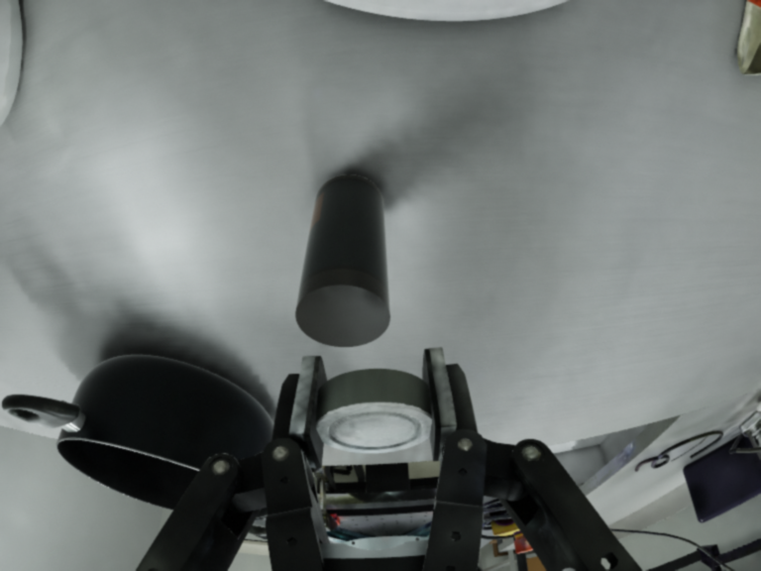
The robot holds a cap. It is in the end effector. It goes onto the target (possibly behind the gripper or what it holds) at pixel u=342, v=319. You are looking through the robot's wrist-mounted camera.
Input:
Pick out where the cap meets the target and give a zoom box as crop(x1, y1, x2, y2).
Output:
crop(270, 220, 560, 510)
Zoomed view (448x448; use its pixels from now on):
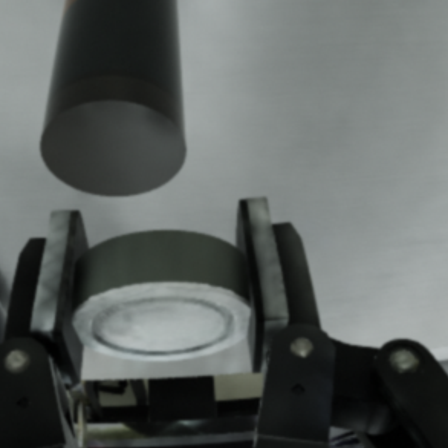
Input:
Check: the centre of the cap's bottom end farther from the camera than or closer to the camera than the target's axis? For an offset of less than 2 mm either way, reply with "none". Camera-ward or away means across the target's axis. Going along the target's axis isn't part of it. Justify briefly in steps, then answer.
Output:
Leading end at [161, 277], target at [113, 153]
Gap along the axis ≈ 40.3 mm
Pushed straight on, it lands at [158, 144]
Its miss has a component of 9.3 px closer to the camera
Scale that way ≈ 2.43 px/mm
Offset = 9.3 / 2.43 = 3.8 mm
So: closer
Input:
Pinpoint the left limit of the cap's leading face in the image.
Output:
[72, 277]
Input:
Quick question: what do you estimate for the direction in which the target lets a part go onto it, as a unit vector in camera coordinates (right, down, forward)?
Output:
[-0.03, -0.70, 0.71]
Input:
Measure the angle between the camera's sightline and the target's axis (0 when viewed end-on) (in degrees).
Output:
50°
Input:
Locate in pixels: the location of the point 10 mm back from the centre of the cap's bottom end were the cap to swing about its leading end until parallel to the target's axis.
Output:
[161, 316]
